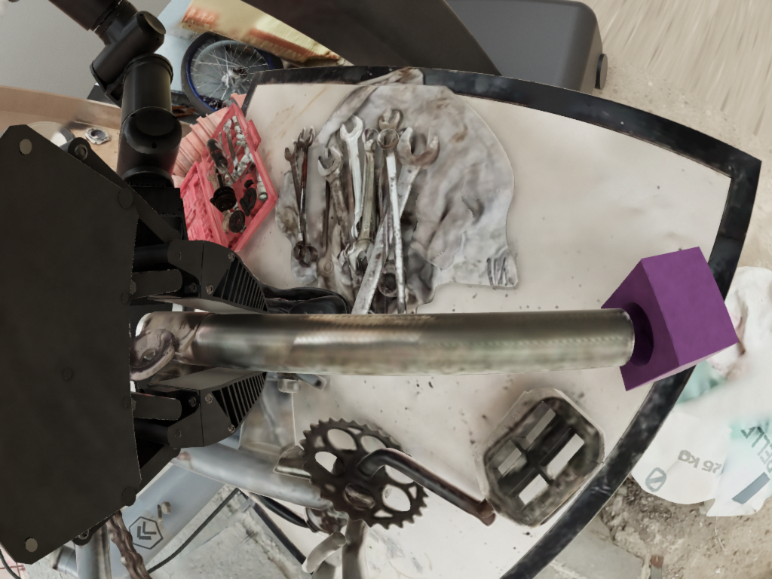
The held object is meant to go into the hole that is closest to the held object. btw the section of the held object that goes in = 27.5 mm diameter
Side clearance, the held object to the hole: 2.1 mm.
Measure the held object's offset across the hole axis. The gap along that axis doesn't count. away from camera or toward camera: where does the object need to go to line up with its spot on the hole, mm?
toward camera, 2 mm
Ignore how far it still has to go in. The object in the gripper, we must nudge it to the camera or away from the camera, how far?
To the camera, 2 mm.
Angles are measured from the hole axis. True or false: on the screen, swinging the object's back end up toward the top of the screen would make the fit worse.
True
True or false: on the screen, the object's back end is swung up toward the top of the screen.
True
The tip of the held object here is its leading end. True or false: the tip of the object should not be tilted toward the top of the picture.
False
